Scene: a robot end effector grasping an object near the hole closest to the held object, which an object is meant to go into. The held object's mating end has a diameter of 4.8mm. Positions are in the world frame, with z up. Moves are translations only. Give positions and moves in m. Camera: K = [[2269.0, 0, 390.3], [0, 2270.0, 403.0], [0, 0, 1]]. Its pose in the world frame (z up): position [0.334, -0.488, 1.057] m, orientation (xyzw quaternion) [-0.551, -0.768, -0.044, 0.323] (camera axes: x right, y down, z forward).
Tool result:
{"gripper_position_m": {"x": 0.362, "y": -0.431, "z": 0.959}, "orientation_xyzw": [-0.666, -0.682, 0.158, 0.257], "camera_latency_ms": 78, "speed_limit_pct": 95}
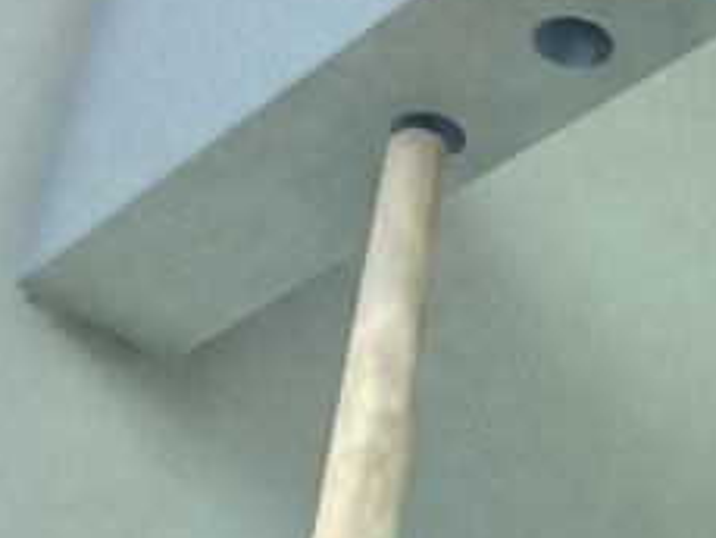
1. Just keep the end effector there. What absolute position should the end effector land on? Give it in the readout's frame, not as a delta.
{"x": 0.362, "y": -0.431, "z": 0.959}
